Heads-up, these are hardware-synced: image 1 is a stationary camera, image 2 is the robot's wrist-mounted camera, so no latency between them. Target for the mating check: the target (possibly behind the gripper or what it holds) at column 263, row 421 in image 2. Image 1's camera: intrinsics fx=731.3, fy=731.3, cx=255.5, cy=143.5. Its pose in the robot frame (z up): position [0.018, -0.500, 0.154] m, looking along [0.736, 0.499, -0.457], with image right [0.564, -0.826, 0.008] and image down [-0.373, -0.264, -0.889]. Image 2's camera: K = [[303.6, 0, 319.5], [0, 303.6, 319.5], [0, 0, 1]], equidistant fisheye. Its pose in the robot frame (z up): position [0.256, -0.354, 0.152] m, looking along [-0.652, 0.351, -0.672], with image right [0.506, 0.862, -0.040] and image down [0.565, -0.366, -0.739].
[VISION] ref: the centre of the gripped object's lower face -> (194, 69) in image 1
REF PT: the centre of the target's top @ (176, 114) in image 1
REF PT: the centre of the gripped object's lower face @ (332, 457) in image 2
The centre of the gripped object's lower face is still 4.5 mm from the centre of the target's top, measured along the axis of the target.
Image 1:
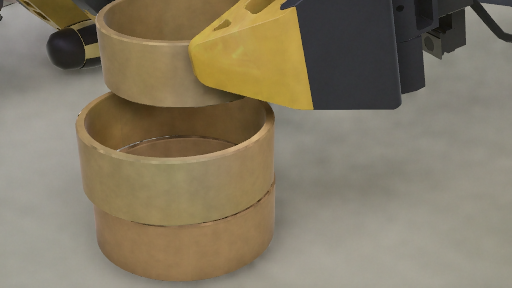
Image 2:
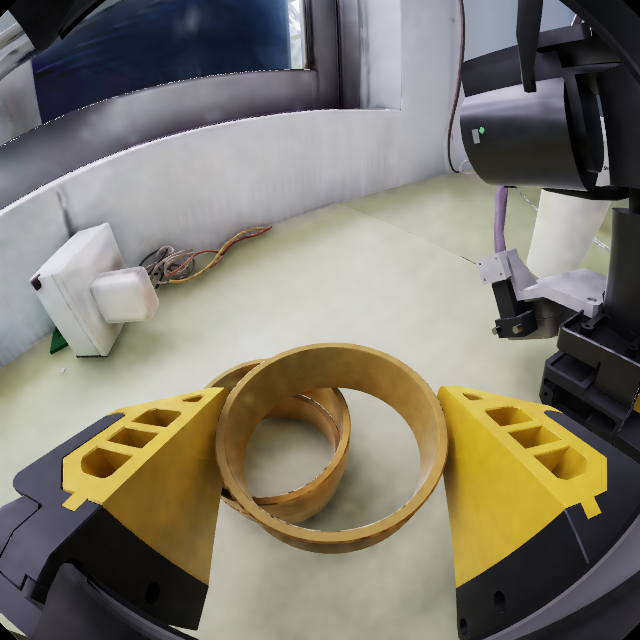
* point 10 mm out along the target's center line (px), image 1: (174, 88)
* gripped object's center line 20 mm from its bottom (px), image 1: (190, 19)
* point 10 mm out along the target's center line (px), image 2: (258, 408)
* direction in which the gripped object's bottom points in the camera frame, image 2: [0.04, 0.77, 0.64]
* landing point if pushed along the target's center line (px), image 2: (332, 461)
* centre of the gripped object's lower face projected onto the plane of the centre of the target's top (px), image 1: (194, 80)
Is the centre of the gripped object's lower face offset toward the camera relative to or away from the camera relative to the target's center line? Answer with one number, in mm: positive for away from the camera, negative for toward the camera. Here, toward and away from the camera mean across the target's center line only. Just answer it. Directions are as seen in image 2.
-23
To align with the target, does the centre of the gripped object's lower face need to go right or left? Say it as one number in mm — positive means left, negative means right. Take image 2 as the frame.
21
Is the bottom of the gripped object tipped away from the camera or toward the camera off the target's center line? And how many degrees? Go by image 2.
toward, 3°
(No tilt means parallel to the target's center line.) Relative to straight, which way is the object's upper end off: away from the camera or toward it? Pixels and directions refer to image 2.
Its upper end is off away from the camera.
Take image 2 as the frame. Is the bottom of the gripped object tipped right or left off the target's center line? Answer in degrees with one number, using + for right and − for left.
-1
